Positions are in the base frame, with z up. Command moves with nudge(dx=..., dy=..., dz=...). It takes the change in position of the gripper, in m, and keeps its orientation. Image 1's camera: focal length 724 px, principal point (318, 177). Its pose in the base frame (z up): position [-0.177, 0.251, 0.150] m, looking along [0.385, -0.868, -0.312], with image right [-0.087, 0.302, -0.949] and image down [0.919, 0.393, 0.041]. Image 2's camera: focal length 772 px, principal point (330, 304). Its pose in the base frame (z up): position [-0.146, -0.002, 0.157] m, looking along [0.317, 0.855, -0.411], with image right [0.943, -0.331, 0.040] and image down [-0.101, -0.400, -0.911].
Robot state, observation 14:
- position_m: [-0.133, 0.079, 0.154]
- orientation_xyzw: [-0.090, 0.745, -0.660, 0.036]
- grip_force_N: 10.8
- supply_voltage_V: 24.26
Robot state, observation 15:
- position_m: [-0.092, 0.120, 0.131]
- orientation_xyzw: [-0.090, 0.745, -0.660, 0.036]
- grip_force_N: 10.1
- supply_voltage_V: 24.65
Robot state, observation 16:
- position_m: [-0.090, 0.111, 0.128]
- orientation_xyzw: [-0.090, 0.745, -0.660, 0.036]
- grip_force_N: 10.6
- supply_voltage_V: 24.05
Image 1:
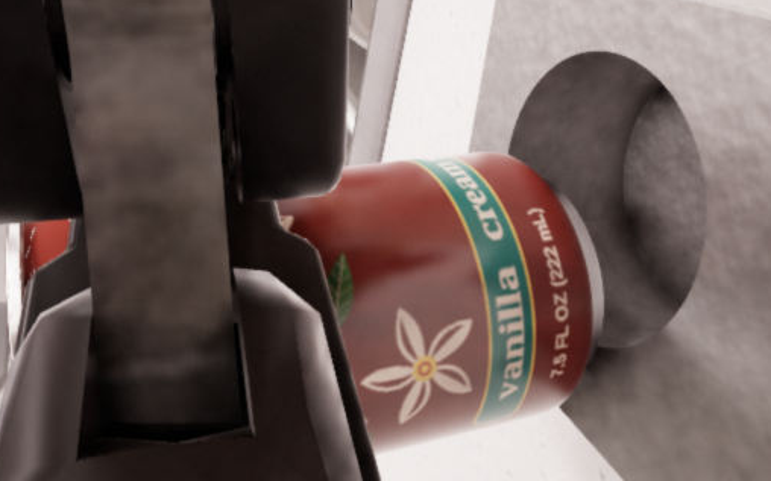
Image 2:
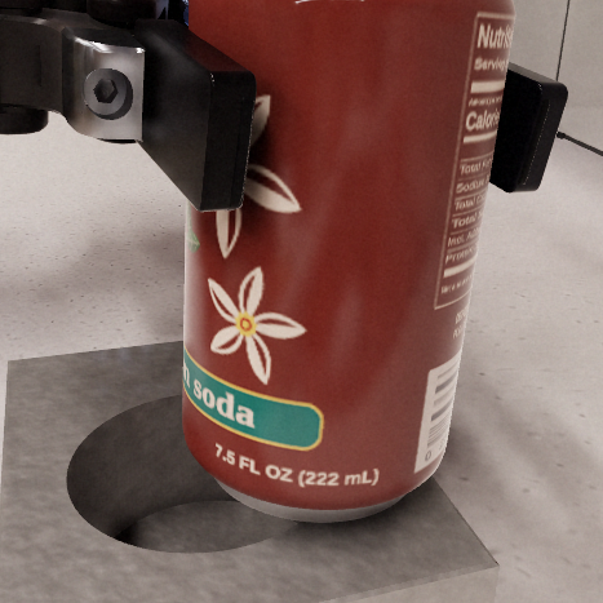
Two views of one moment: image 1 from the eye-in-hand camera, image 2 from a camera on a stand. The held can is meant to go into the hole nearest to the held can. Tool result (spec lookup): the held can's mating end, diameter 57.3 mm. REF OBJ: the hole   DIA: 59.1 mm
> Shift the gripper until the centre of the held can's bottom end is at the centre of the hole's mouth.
nudge(dx=-0.023, dy=0.008, dz=-0.002)
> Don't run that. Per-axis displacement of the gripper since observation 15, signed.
[0.002, -0.009, -0.003]
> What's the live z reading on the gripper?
0.128
